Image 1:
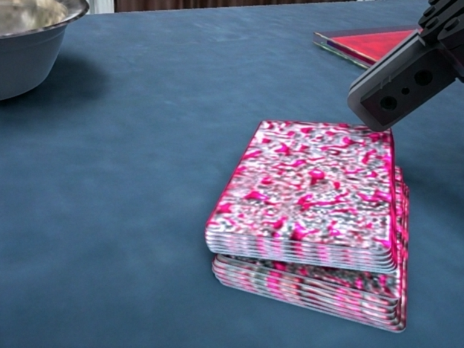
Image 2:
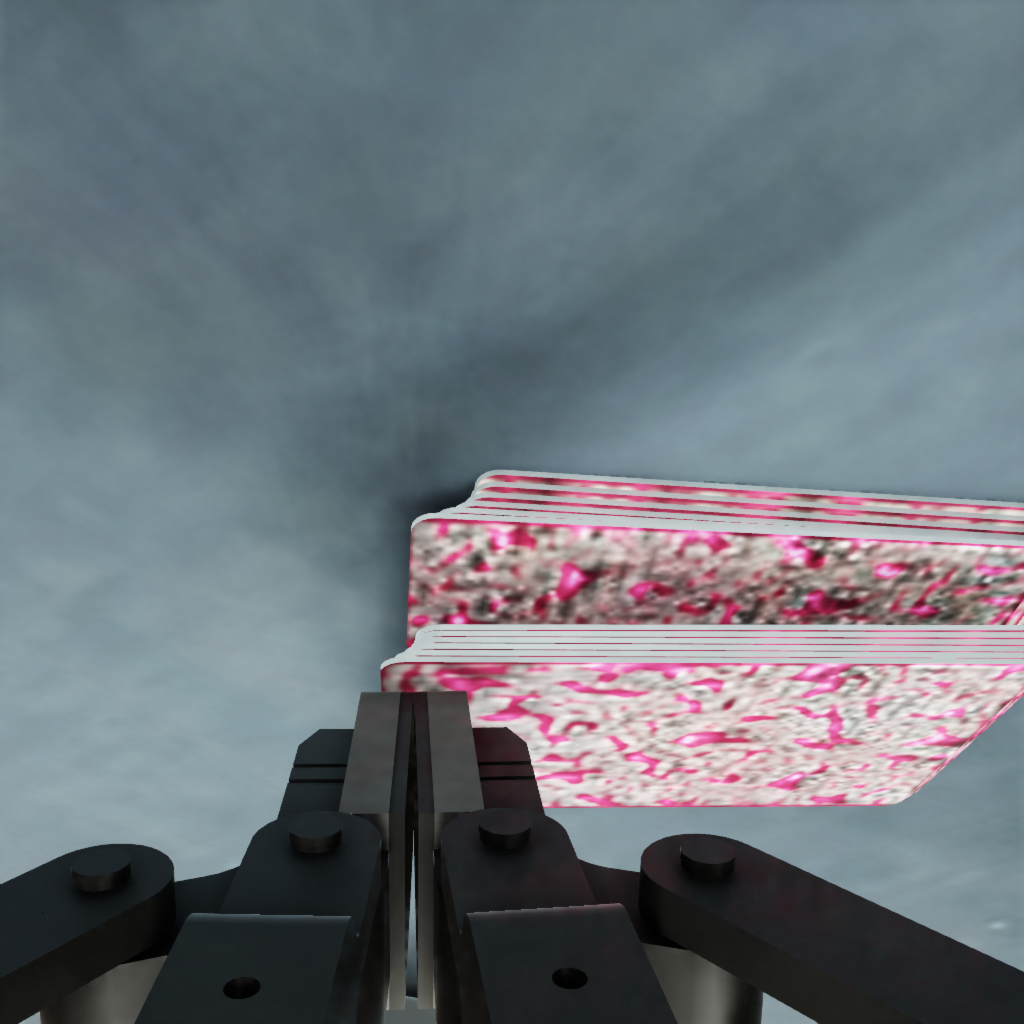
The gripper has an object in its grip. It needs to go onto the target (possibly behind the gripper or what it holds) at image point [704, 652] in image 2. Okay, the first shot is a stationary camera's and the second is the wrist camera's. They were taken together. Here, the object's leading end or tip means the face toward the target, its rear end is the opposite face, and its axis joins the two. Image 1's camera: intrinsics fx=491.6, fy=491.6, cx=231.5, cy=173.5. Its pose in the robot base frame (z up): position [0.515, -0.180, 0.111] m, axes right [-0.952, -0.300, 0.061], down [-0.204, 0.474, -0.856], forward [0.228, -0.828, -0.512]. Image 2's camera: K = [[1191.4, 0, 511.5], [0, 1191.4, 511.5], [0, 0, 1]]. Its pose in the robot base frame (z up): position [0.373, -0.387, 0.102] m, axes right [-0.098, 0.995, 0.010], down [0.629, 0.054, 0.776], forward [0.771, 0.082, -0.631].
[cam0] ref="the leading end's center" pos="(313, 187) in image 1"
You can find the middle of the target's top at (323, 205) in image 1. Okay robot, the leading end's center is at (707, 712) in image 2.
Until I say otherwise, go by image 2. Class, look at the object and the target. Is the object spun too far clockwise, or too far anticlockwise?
anticlockwise

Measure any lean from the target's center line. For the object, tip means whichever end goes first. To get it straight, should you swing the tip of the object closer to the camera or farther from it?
farther

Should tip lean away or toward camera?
away

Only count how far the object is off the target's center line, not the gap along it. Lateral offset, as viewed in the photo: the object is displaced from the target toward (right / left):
Left

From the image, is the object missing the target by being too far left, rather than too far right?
Yes

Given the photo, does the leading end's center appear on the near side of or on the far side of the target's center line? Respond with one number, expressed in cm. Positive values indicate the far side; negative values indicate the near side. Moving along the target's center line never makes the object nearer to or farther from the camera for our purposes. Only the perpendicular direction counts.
+0.49

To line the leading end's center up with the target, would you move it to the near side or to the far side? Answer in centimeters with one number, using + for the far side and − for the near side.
-0.49
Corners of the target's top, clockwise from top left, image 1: (275, 141), (404, 166), (401, 308), (211, 258)
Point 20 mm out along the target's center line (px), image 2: (720, 773)
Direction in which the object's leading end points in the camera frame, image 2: [-0.03, -0.85, 0.53]
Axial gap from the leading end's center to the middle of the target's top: 0.75 cm
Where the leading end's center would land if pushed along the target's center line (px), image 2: (701, 669)
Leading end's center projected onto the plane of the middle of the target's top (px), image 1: (310, 203)
